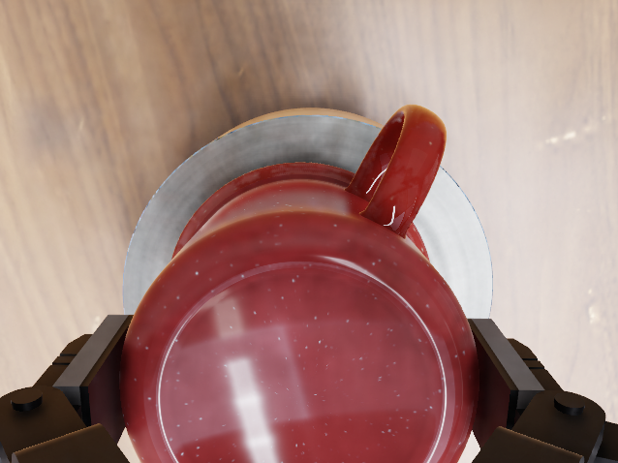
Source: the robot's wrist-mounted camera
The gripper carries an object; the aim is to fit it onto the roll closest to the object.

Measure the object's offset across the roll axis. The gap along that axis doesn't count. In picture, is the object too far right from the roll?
No
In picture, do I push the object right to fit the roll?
Yes
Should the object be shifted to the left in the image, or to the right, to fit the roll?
It should be shifted to the right.
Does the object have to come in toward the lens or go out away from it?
out
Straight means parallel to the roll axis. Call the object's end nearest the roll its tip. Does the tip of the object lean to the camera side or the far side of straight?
It leans to the far side, by 4°.
